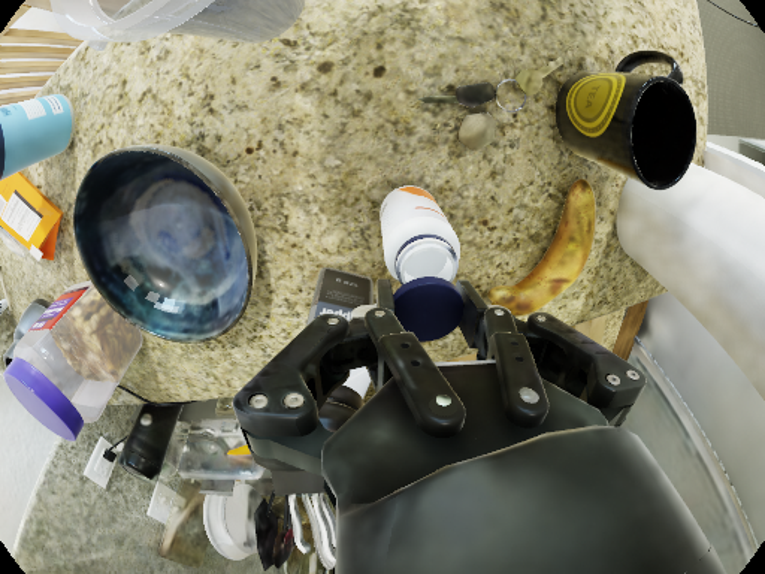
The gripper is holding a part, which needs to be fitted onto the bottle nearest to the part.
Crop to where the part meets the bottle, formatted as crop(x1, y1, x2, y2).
crop(340, 220, 500, 380)
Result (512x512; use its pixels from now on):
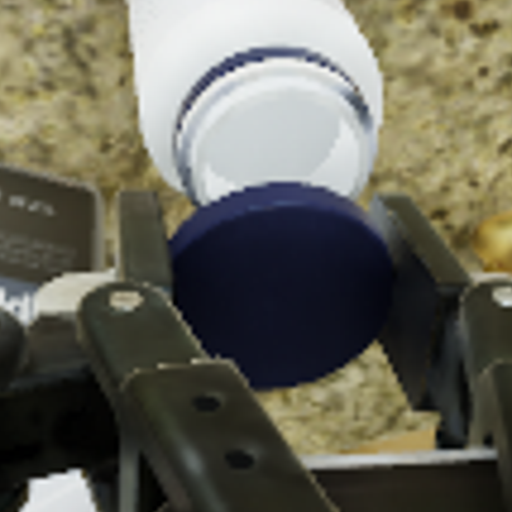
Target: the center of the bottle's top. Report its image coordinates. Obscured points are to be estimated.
[282, 168]
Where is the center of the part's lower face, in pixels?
[272, 280]
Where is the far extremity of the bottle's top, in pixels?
[301, 238]
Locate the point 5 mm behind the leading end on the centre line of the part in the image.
[276, 300]
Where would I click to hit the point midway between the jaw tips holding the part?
[261, 241]
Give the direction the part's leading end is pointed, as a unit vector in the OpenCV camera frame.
[-0.04, -0.57, 0.82]
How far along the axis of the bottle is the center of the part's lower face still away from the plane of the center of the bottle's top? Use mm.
28.4 mm
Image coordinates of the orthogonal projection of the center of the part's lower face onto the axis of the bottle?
[311, 259]
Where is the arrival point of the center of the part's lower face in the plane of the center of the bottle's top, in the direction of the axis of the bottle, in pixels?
[248, 187]
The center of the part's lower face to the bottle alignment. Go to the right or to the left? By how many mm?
right, 7.0 mm
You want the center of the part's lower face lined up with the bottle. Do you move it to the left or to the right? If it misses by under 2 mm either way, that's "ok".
right
